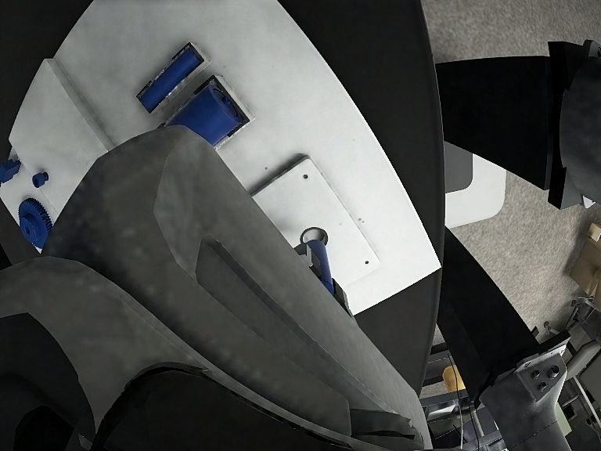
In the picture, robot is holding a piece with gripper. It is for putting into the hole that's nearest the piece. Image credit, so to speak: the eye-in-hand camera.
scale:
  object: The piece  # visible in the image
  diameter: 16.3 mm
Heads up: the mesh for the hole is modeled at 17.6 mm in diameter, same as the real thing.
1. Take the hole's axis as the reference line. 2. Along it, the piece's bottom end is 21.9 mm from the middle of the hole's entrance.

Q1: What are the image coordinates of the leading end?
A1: (314, 249)
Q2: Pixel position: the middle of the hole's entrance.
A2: (314, 239)
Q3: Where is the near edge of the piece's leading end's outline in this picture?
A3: (313, 239)
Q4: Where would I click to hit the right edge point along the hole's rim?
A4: (325, 238)
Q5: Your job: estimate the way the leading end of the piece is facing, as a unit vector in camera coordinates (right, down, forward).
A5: [-0.01, -0.39, 0.92]
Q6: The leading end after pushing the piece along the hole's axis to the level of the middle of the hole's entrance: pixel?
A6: (313, 234)
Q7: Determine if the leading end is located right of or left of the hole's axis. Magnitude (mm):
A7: Left, 0.5 mm
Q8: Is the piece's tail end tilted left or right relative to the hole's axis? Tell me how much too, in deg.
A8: Right, 1 deg
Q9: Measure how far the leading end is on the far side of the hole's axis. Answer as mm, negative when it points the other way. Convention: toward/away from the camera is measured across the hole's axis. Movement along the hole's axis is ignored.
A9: -4.7
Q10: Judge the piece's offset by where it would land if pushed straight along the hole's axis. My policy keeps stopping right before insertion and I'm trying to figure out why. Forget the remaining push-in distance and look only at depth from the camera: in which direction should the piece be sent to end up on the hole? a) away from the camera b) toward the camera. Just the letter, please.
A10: a
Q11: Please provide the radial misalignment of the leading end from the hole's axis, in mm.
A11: 4.7 mm
